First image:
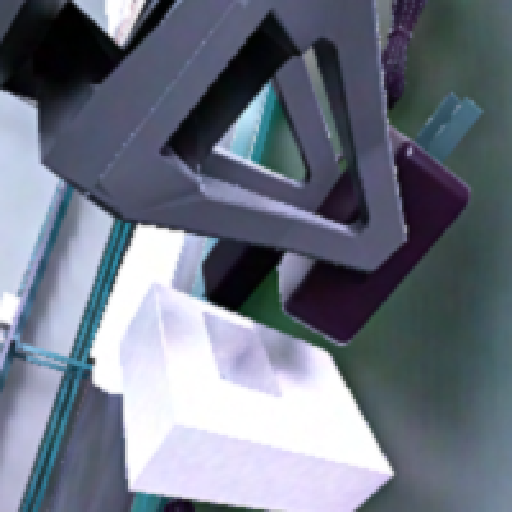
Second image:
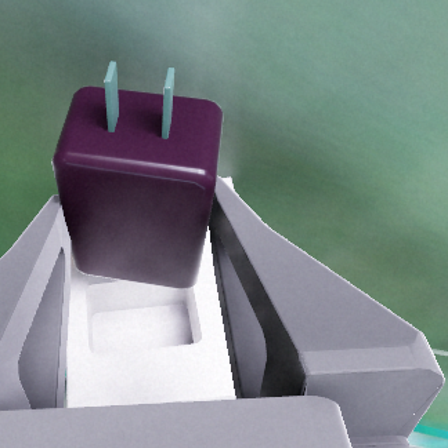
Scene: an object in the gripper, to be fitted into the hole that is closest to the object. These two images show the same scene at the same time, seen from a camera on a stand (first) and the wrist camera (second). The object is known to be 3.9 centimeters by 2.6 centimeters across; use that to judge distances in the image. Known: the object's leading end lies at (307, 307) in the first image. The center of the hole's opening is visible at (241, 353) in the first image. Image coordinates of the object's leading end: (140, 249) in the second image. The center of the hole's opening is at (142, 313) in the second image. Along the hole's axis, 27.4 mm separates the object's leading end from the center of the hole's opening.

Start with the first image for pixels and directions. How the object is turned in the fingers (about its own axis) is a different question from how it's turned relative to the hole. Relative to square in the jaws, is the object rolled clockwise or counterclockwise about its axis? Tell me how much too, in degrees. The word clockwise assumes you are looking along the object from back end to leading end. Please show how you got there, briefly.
Across its leading end, its midline runs from (277, 289) to (335, 324)
Square in the fingers, that would run from (278, 293) to (333, 320)
So it's rolled about 12° clockwise
=> 12 degrees clockwise

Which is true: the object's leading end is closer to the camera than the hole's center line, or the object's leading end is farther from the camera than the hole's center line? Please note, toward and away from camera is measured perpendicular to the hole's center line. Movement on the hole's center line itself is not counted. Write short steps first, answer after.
The first image: leading end at (307, 307), hole at (241, 353)
The second image: leading end at (140, 249), hole at (142, 313)
Let g be the gap along the axis, d the offset away from the first image's camera, and s the offset to the right in the first image
s ≈ 9.2 mm
In the first image it looks 26.6 mm out along the axis: 0.89 g + 0.46 d - 0.01 s = 26.6
In the second image it looks 0.0 mm across the axis (right is positive): -0.87 d + 0.49 s = 0.0
Solving: g = 27.3 mm, d = 5.2 mm
=> Farther

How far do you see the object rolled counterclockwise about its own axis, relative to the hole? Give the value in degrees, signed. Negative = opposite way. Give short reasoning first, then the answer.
Across its leading end, its midline runs from (277, 289) to (335, 324)
Matched to the hole, that would run from (279, 295) to (333, 319)
So it's rolled about 16° clockwise
=> -16

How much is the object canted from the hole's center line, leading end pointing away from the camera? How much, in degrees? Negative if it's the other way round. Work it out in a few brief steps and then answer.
If it were straight, the object would be seen about 71° from end-on
It's seen about 71° from end-on
Its back end leans 71 - 71 = 0°
=> 0

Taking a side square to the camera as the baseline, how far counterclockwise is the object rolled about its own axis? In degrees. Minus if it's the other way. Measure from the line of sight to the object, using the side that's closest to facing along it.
20
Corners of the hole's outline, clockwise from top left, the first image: (201, 310), (257, 332), (284, 399), (220, 379)
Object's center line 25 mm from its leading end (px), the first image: (351, 249)
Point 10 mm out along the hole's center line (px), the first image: (255, 333)
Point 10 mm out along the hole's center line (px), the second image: (142, 301)
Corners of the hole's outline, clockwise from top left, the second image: (85, 285), (191, 274), (203, 343), (89, 355)
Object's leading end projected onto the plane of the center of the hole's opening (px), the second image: (141, 286)
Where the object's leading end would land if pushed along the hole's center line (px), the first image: (264, 362)
